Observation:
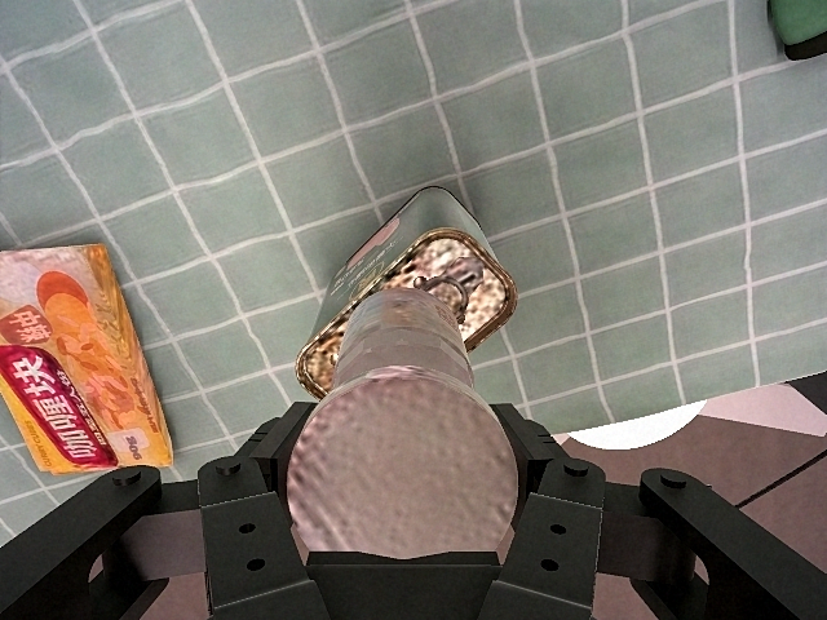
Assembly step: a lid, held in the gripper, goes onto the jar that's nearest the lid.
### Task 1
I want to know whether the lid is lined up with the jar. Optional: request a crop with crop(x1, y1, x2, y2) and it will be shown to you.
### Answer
crop(240, 130, 730, 620)
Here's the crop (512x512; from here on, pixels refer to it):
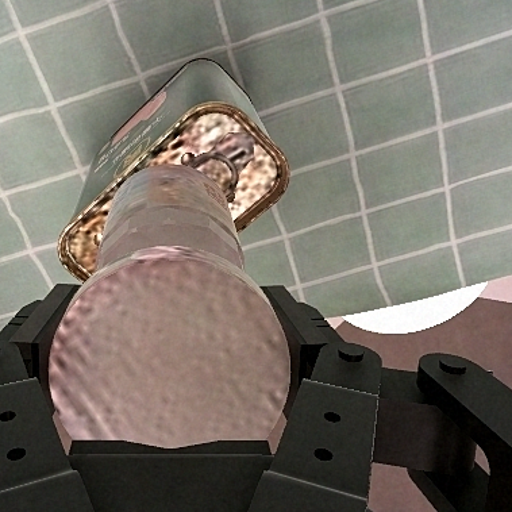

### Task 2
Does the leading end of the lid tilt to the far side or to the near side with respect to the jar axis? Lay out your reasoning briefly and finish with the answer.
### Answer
If it were straight, the lid would be seen about 42° from end-on
It's seen about 26° from end-on
Its rear end leans 42 - 26 = 16° to the near side, so its leading end points to the far side
Answer: far side

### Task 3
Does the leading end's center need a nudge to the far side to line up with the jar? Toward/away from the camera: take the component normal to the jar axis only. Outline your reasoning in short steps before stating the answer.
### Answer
Leading end at (170, 354), jar at (170, 286)
Gap along the axis ≈ 40.8 mm
Pushed straight on, it lands at (169, 261)
Its miss has a component of 25.6 px to the near side
Scale that way ≈ 2.66 px/mm
Offset = 25.6 / 2.66 = 9.6 mm
Answer: yes
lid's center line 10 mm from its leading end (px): (170, 374)
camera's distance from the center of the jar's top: 17.6 cm
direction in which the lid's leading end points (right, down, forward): [-0.02, -0.16, 0.99]
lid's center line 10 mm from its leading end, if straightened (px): (170, 385)
